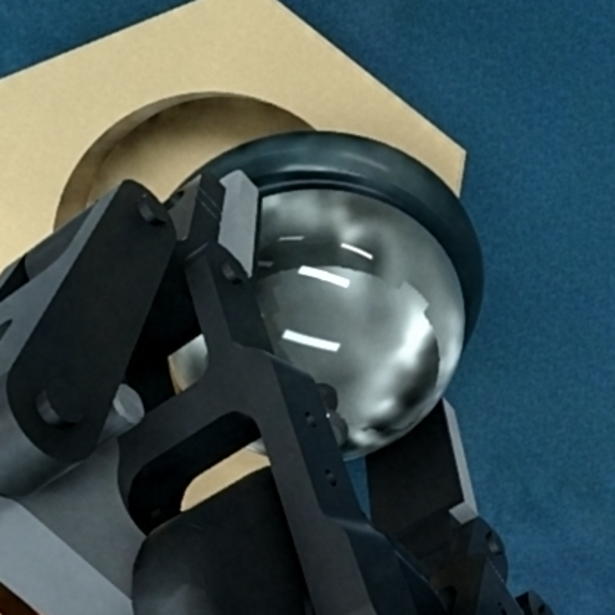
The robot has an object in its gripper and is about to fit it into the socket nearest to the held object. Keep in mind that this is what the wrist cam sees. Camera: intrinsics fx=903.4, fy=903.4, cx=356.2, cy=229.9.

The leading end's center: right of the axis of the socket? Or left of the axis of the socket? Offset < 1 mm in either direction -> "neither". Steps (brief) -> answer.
Leading end at [313, 287], socket at [214, 253]
Gap along the axis ≈ 20.1 mm
Pushed straight in, it lands at [313, 274]
Its miss has a component of 98.7 px right
Scale that way ≈ 3.86 px/mm
Offset = 98.7 / 3.86 = 25.6 mm
=> right

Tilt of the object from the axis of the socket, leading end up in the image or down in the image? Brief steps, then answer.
Leading end at [313, 287]
30 mm back along its center line: [317, 363]
If it were straight, that would be at [313, 312]
The difference has a component of 53.2 px down in the image
At about 4.71 px/mm, that's 53.2 / 4.71 = 11.3 mm
Its back end leans asin(11.3 / 30) = 22° that way, so its leading end points up in the image
=> up

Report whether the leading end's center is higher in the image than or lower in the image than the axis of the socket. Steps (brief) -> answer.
Leading end at [313, 287], socket at [214, 253]
Gap along the axis ≈ 20.1 mm
Pushed straight in, it lands at [313, 274]
Its miss has a component of 21.6 px down in the image
Scale that way ≈ 3.8 px/mm
Offset = 21.6 / 3.8 = 5.7 mm
=> lower

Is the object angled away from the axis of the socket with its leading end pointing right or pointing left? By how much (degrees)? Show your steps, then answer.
Leading end at [313, 287]
30 mm back along its center line: [317, 363]
If it were straight, that would be at [313, 312]
The difference has a component of 4.1 px right
At about 4.81 px/mm, that's 4.1 / 4.81 = 0.9 mm
Its back end leans asin(0.9 / 30) = 2° that way, so its leading end points left
=> left, 2°
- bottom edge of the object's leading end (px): [312, 421]
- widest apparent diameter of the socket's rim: 323 px
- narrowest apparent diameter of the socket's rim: 315 px
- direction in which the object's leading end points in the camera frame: [-0.07, -0.48, 0.88]
